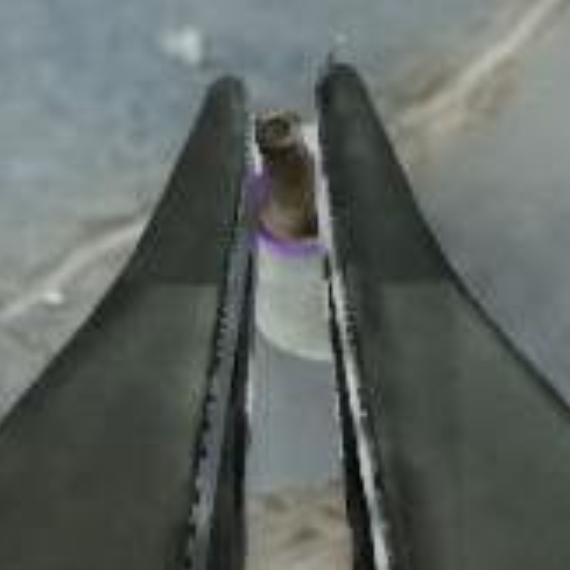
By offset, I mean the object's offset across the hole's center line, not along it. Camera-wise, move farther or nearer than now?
Farther

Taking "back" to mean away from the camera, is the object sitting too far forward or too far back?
too far forward

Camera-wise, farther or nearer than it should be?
Nearer
